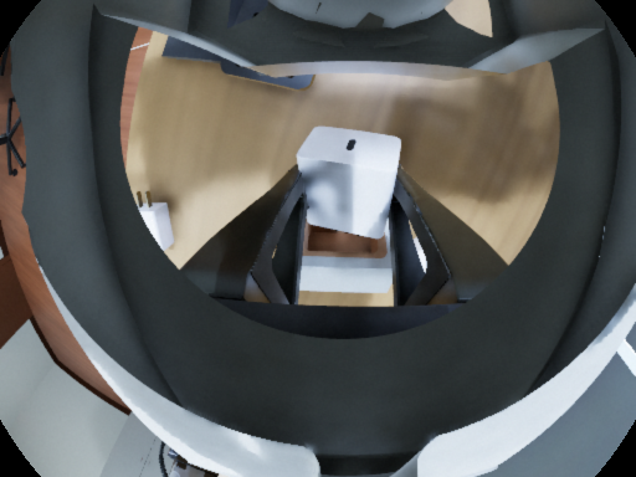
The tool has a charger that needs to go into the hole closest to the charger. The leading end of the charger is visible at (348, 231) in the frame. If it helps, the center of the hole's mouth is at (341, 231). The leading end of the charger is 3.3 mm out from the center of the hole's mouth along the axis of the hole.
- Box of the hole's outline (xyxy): [303, 211, 378, 253]
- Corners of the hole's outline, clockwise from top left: (307, 211), (374, 214), (378, 253), (303, 250)
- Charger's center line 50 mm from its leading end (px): (350, 161)
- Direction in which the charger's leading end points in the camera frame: [0.07, 0.58, 0.81]
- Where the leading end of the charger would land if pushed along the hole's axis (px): (348, 234)
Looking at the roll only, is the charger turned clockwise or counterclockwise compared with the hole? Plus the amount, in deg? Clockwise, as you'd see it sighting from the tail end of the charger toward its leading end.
Clockwise, 15.3°
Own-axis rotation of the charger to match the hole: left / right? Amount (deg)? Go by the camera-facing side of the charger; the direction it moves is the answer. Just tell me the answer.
Right, 15.3°
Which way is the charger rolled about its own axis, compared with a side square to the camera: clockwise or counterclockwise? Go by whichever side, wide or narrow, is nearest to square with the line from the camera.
Clockwise
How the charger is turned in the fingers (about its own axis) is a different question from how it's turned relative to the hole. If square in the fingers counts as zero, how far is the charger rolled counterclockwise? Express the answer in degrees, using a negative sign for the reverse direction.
-14.7
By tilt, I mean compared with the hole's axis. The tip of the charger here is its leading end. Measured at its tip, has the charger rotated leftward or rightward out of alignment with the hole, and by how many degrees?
Rightward, 3.0°
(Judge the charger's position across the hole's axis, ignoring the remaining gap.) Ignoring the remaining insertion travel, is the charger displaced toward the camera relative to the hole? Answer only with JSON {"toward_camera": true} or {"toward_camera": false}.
{"toward_camera": true}
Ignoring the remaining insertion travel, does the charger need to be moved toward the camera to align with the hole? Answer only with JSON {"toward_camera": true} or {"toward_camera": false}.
{"toward_camera": false}
